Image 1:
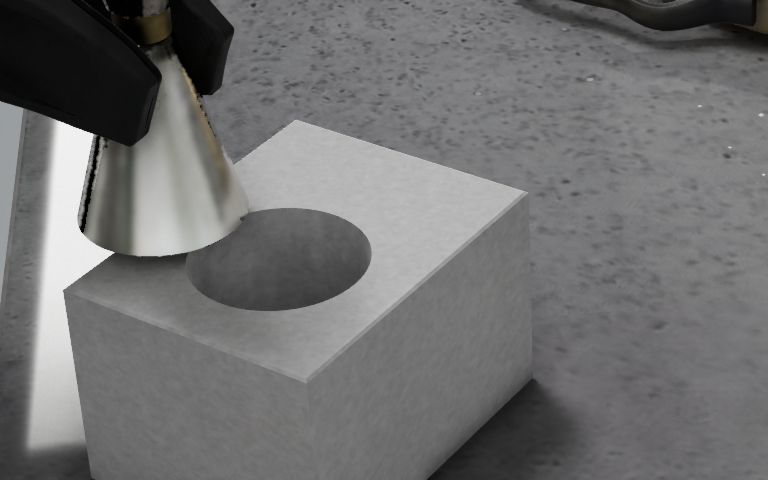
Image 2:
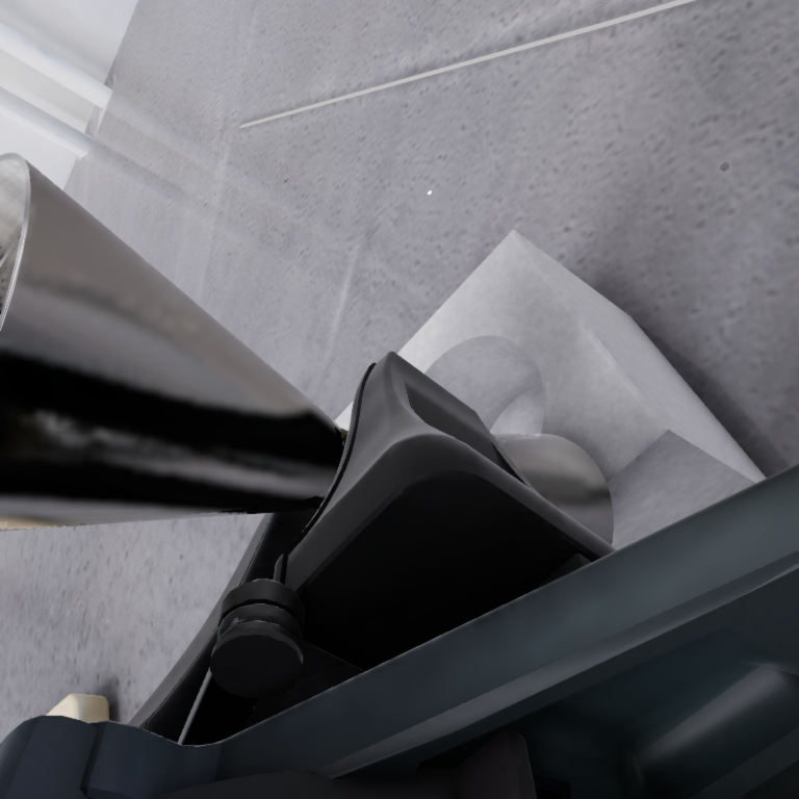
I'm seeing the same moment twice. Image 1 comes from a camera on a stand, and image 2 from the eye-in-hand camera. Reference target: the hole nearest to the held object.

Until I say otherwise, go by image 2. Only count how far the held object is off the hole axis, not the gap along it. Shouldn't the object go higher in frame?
Yes
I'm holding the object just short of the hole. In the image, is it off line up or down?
down
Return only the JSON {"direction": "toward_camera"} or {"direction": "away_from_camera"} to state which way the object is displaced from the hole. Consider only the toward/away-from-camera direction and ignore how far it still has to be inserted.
{"direction": "toward_camera"}
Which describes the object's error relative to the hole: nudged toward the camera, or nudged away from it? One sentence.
It's nudged toward the camera.
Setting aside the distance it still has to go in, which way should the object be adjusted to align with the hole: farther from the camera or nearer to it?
Farther
